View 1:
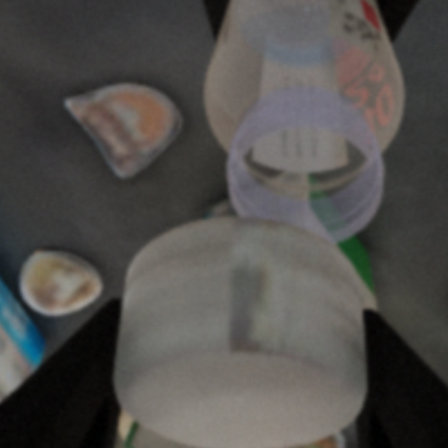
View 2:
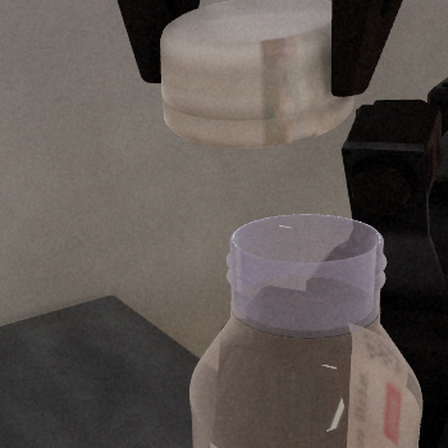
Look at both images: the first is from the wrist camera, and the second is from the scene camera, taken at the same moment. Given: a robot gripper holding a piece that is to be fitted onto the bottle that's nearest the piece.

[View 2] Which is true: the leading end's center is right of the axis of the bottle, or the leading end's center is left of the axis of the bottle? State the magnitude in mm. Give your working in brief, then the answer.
Leading end at (256,111), bottle at (304,236)
Gap along the axis ≈ 28.6 mm
Pushed straight on, it lands at (258,231)
Its miss has a component of 46.8 px left
Scale that way ≈ 4.3 px/mm
Offset = 46.8 / 4.3 = 10.9 mm
=> 10.9 mm left
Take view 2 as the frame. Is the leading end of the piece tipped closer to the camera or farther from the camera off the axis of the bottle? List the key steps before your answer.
If it were straight, the piece would be seen about 81° from end-on
It's seen about 68° from end-on
Its tail end leans 81 - 68 = 13° closer to the camera, so its leading end points farther from the camera
=> farther
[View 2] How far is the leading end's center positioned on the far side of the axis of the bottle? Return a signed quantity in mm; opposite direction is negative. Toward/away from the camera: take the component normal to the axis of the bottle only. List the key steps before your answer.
View 2: leading end at (256,111), bottle at (304,236)
View 1: leading end at (243,285), bottle at (304,189)
Let g be the gap along the axis, d the offset away from view 2's camera, and s the offset to the right in view 2
s ≈ -10.9 mm
In view 2 it looks 28.0 mm out along the axis: 0.94 g + 0.33 d + 0.01 s = 28.0
In view 1 it looks 17.0 mm out along the axis: 0.61 g - 0.76 d - 0.21 s = 17.0
Solving: g = 28.6 mm, d = 3.6 mm
=> 3.6
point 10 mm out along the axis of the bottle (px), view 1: (305,219)
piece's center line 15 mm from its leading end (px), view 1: (240,370)
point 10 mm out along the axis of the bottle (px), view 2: (305,194)
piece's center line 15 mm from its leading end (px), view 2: (254,44)
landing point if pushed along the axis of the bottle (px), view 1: (253,187)
